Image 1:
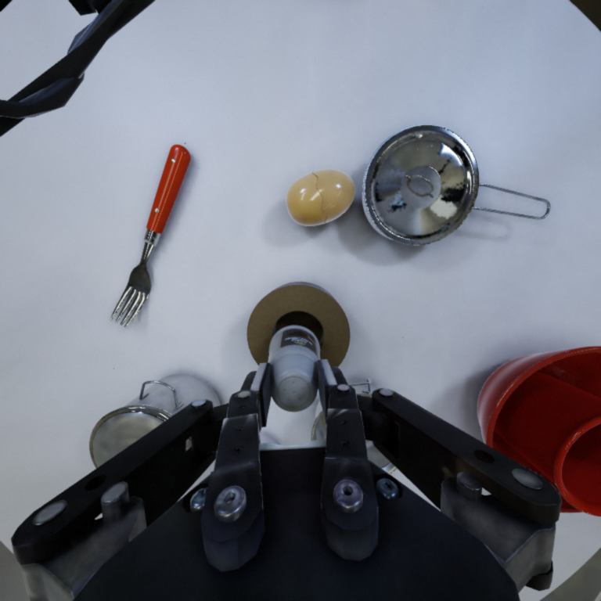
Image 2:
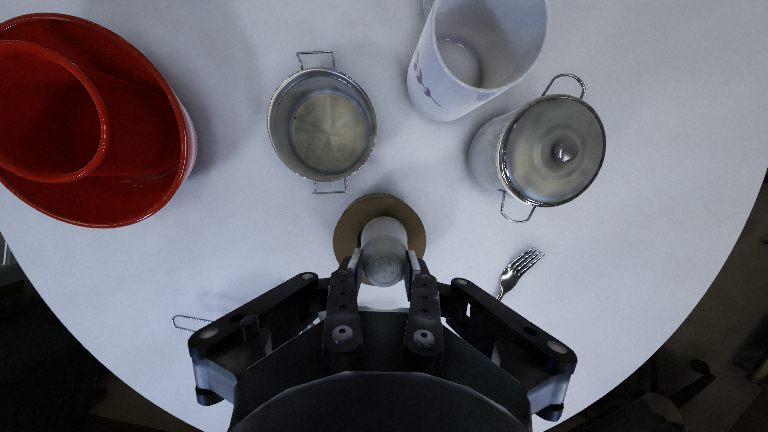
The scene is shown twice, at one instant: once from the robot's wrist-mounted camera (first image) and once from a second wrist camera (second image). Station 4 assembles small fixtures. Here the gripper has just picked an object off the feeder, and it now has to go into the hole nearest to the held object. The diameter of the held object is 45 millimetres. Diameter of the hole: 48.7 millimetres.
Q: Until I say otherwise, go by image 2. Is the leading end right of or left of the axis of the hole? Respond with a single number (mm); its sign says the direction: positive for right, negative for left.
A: +4.7

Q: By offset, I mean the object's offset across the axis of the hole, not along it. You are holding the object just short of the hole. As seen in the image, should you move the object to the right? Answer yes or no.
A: No

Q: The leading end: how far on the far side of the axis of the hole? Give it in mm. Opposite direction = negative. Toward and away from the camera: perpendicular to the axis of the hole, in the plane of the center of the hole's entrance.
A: -7.7

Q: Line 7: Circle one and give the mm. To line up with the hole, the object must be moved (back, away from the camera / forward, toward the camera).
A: Back, away from the camera, 7.7 mm

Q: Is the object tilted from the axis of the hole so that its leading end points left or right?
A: Right

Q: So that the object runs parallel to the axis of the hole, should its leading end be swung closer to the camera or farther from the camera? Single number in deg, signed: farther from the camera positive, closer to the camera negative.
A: 0

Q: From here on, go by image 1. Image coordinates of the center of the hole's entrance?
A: [298, 336]

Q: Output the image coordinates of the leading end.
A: [294, 349]

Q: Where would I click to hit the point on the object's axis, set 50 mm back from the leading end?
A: [294, 374]

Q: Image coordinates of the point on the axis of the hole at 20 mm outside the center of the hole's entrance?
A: [296, 343]

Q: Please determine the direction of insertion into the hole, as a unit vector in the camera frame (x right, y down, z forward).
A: [0.04, -0.15, 0.99]

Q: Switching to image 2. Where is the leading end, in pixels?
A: [384, 238]

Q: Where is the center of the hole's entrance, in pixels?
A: [380, 243]

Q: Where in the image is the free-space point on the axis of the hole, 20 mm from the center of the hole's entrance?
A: [381, 250]

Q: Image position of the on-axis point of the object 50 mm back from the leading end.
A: [384, 258]

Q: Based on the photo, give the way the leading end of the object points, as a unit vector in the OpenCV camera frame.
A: [0.00, -0.22, 0.98]

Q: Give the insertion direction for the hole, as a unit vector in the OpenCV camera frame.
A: [-0.06, -0.20, 0.98]

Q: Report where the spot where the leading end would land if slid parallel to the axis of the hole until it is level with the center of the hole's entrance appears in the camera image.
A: [383, 235]

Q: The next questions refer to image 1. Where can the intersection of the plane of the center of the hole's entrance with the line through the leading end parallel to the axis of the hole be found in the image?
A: [295, 345]

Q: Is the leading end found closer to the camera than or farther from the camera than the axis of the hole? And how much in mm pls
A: Farther, 8.9 mm

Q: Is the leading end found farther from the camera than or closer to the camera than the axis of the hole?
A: Farther
